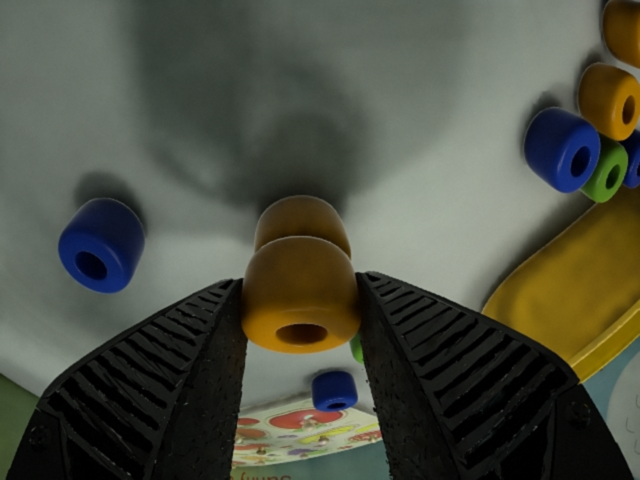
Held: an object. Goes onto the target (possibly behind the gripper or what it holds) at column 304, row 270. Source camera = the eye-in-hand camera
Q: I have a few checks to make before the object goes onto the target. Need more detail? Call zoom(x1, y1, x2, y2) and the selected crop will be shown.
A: zoom(180, 120, 420, 360)
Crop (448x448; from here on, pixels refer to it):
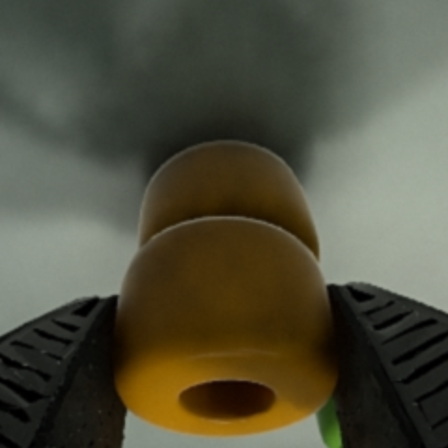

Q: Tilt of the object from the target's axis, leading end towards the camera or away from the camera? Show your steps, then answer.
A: Leading end at (222, 277)
10 mm back along its center line: (224, 338)
If it were straight, that would be at (229, 331)
The difference has a component of 6.6 px away from the camera
At about 4.96 px/mm, that's 6.6 / 4.96 = 1.3 mm
Its back end leans asin(1.3 / 10) = 7° that way, so its leading end points towards the camera
=> towards

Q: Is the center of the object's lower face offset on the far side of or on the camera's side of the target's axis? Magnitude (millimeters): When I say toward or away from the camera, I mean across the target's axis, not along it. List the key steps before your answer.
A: Leading end at (222, 277), target at (232, 280)
Gap along the axis ≈ 2.4 mm
Pushed straight on, it lands at (221, 265)
Its miss has a component of 16.1 px towards the camera
Scale that way ≈ 4.96 px/mm
Offset = 16.1 / 4.96 = 3.2 mm
=> camera's side, 3.2 mm

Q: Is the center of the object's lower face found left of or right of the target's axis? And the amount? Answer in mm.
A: left, 1.3 mm

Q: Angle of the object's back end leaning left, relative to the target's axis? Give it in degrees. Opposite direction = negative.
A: 4

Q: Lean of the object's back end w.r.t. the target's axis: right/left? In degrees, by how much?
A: left, 4°

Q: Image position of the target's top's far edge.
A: (238, 336)

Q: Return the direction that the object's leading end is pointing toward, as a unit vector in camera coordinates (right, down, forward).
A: [-0.07, -0.73, 0.68]

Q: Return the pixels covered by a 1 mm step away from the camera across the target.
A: 4.8

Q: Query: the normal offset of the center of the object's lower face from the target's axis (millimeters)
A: 3.5 mm
